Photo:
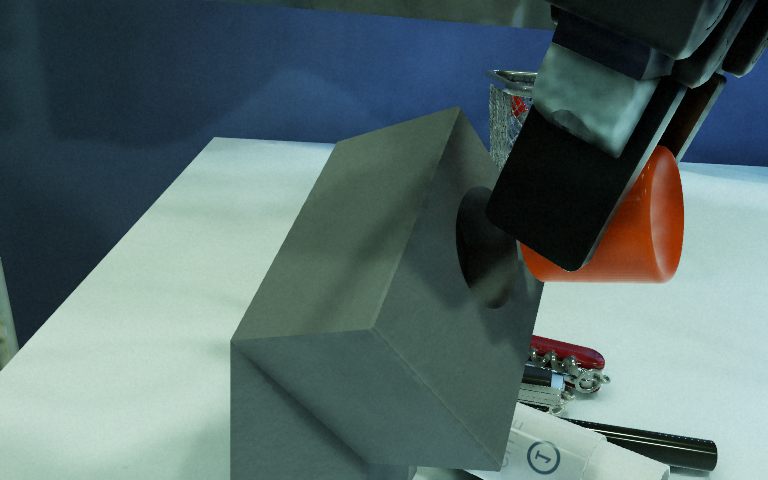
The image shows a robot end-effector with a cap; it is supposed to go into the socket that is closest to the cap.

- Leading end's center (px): (544, 218)
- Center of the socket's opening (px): (488, 246)
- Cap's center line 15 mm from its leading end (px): (614, 216)
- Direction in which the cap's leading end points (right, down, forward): [-0.80, 0.01, 0.60]
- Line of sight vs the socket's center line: 61°
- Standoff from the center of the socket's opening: 15 mm
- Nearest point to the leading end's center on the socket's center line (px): (549, 237)
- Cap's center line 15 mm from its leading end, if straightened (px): (613, 206)
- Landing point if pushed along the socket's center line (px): (483, 228)

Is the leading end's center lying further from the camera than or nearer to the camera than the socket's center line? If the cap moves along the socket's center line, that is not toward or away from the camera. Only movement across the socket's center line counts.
Nearer

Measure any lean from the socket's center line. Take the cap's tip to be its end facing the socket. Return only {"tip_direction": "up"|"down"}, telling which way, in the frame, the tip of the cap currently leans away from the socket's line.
{"tip_direction": "up"}

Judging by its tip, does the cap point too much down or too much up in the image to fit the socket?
up

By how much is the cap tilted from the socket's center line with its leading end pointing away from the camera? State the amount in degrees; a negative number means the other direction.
0

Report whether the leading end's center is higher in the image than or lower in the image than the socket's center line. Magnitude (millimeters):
Higher, 4 mm

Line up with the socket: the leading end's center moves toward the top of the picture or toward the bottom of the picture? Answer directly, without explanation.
Down
